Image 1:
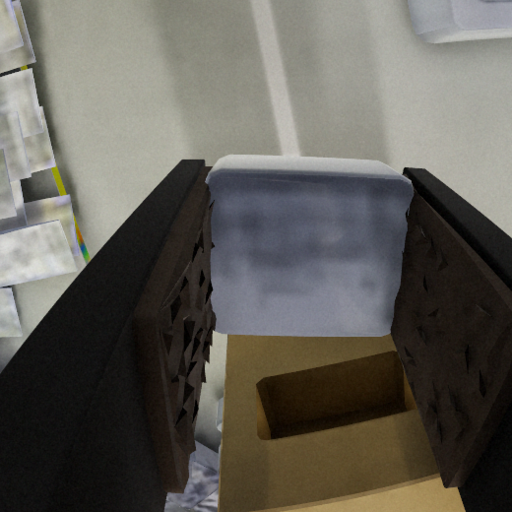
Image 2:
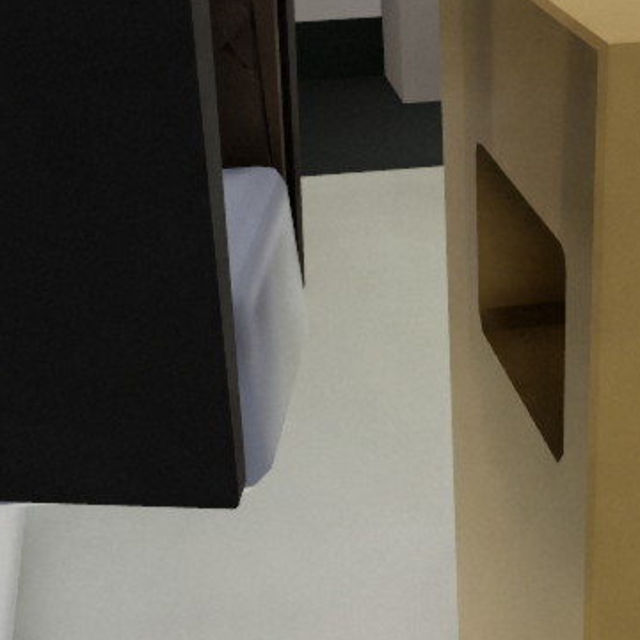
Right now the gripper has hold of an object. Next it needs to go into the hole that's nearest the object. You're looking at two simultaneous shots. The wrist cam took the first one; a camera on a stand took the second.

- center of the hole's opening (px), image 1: x=335, y=393
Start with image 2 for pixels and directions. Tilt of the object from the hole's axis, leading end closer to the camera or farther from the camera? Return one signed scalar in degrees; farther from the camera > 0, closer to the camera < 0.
-14
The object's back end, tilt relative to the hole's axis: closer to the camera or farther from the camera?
farther
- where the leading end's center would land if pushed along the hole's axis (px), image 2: x=527, y=293
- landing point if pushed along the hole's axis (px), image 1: x=317, y=402
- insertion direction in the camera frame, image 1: [0.20, 0.89, 0.40]
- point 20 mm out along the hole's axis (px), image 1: x=322, y=315
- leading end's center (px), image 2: x=279, y=318
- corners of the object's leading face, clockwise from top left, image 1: x=219, y=292, x=372, y=296, x=393, y=340, x=208, y=337
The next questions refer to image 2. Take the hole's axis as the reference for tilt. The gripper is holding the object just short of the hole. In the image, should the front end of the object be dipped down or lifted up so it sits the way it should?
up
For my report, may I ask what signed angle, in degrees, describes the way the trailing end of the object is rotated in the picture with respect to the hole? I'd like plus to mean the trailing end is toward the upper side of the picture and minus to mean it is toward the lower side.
+2°
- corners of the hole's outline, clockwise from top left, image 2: x=475, y=136, x=566, y=250, x=563, y=473, x=478, y=325
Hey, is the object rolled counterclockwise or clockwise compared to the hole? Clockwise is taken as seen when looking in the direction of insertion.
clockwise
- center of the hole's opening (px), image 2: x=516, y=293
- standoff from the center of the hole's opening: 22 mm
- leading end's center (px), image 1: x=299, y=315
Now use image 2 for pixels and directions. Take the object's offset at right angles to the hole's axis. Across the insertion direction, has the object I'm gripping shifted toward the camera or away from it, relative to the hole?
It has shifted toward the camera.
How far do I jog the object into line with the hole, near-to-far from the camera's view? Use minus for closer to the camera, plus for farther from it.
+4 mm
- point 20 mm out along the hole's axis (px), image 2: x=298, y=315
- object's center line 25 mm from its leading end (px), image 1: x=307, y=178
